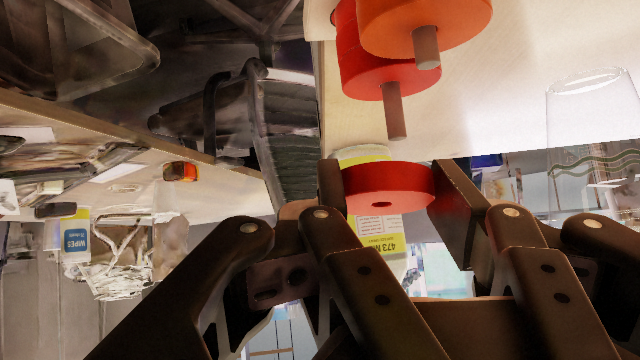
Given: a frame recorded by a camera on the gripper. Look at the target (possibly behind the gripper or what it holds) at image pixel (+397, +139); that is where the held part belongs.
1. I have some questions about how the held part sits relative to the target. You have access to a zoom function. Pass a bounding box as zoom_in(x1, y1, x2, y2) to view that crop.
zoom_in(290, 90, 450, 250)
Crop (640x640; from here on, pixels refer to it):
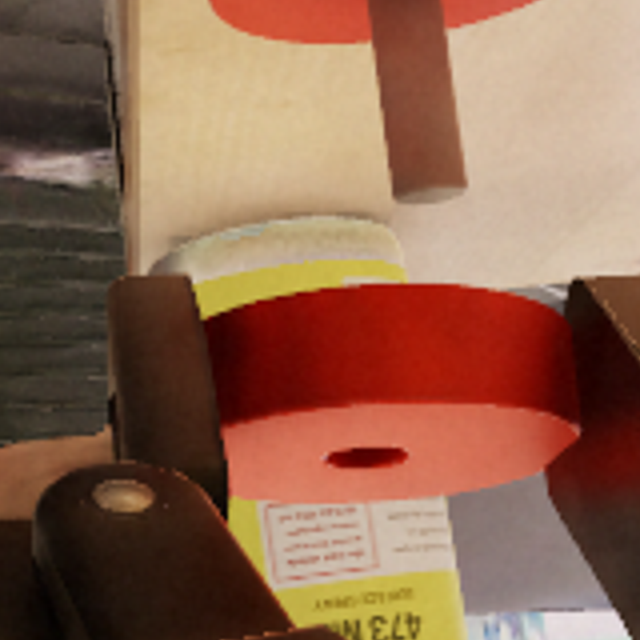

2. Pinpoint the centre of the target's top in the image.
(431, 197)

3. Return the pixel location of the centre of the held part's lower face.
(363, 349)

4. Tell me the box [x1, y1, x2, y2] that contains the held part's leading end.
[160, 280, 571, 405]

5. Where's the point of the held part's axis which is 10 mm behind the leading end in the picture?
(371, 456)

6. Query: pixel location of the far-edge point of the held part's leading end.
(373, 403)

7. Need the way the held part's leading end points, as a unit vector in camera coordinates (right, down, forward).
[-0.03, -0.95, 0.30]

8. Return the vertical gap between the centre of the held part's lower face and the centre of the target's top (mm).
13.0 mm

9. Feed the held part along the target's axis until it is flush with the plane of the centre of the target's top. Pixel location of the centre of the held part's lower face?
(345, 209)

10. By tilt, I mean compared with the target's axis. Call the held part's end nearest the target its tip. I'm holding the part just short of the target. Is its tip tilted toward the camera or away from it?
Away from the camera.

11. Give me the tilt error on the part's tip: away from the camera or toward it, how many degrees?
Away from the camera, 9°

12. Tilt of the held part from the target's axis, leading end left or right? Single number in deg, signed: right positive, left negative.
3
